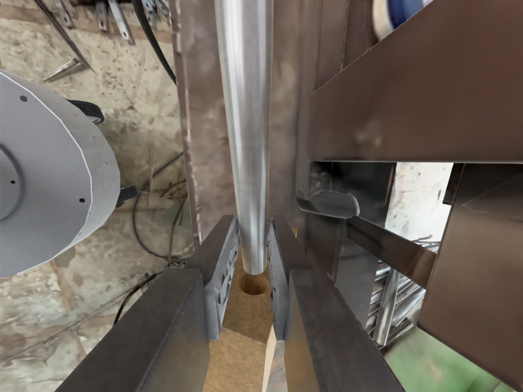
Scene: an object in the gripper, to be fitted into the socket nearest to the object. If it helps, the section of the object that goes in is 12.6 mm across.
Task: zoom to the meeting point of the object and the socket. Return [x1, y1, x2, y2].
[130, 150, 320, 340]
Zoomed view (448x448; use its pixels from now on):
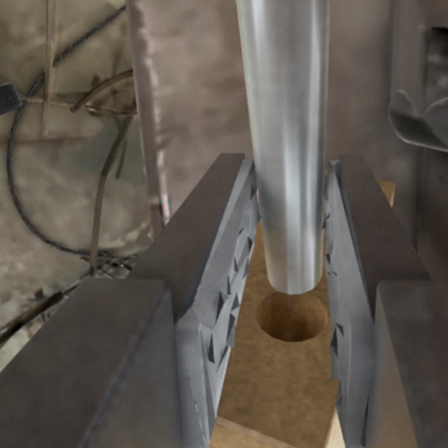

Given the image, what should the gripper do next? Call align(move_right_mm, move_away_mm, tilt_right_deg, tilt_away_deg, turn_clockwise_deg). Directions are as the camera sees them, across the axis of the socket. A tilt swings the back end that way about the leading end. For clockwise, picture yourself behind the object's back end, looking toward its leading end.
align(-0.1, 0.5, 5, 11, 0)

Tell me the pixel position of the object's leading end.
(295, 277)

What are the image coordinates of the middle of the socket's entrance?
(292, 313)

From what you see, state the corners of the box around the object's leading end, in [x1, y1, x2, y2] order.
[268, 257, 321, 299]

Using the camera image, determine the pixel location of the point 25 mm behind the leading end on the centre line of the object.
(290, 174)

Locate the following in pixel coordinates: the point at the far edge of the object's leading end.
(296, 257)

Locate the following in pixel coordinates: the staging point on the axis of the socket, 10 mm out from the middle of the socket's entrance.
(295, 272)

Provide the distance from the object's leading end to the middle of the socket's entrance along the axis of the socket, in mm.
9

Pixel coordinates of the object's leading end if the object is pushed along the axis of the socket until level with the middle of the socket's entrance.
(292, 315)

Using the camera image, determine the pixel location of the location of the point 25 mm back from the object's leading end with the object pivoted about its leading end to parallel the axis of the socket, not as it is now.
(303, 163)

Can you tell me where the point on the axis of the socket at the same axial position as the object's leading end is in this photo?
(294, 275)

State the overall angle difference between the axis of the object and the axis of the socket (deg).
12
